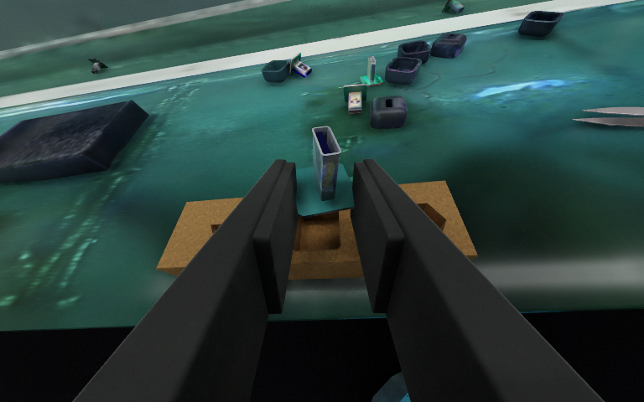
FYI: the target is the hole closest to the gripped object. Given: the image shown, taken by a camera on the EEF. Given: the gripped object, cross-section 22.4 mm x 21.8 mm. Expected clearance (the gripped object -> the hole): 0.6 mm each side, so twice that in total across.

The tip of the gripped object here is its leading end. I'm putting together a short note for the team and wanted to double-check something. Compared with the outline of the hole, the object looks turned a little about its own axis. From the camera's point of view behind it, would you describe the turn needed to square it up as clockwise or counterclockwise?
Clockwise

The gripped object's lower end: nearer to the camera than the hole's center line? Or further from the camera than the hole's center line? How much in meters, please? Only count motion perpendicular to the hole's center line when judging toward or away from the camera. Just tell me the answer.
0.002 m nearer

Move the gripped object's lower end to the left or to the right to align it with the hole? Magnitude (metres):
0.007 m left

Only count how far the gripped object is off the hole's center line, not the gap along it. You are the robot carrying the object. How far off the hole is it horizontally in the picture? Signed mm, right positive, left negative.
+7 mm

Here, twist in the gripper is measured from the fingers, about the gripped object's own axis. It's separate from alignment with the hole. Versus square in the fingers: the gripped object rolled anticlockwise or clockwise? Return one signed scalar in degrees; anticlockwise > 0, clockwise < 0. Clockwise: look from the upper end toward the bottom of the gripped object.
+14

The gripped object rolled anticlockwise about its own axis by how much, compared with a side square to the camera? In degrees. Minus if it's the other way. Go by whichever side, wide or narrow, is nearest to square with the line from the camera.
+16

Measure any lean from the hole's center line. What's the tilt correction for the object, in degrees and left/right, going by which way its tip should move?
10° right
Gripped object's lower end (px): [322, 191]
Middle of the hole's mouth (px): [316, 227]
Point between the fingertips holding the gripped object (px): [324, 190]
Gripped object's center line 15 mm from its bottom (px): [323, 160]
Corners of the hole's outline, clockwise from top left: [296, 209], [338, 206], [340, 249], [292, 251]
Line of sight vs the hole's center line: 28°
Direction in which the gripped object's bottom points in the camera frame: [-0.02, 0.61, 0.79]
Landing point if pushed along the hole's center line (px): [331, 227]
